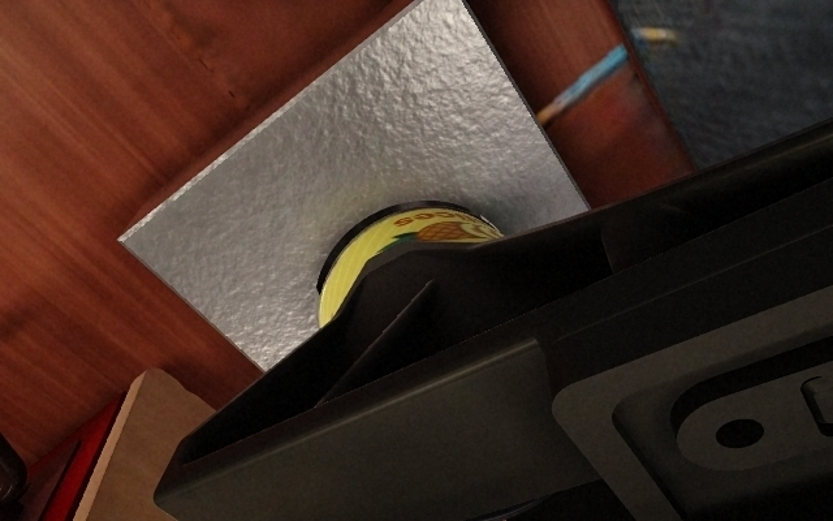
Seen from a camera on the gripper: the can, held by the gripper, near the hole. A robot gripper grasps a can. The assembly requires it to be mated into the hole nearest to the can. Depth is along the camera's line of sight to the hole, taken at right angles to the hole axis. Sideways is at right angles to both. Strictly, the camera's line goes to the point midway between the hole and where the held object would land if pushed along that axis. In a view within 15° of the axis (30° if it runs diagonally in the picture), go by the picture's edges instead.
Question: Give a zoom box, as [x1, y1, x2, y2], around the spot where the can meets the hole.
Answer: [240, 70, 670, 500]
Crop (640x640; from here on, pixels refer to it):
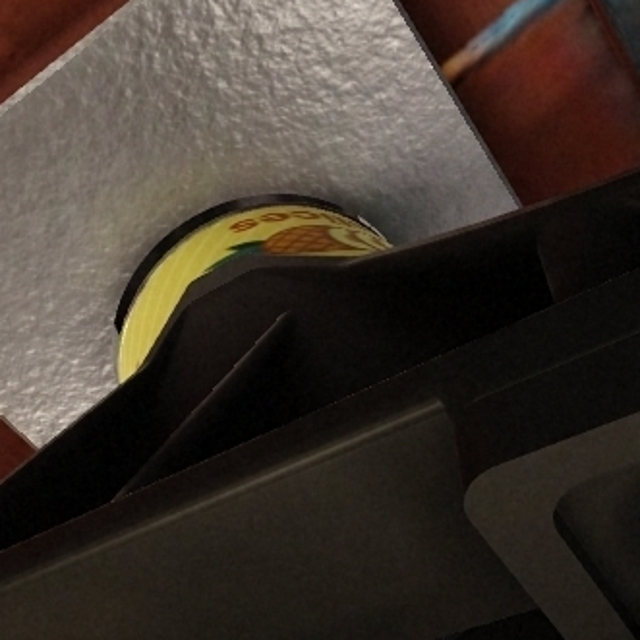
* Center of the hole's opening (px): (269, 341)
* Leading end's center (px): (274, 355)
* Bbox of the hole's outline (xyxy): [112, 193, 415, 471]
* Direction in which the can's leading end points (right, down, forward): [-0.28, -0.32, 0.91]
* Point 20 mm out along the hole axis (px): (290, 388)
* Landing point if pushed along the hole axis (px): (268, 340)
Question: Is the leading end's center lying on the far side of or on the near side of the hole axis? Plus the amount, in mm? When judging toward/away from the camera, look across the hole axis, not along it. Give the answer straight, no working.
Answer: 0 mm
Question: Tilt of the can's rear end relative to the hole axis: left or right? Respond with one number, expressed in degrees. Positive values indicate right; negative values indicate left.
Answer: 6
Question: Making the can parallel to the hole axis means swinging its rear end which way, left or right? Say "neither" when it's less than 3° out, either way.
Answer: Left
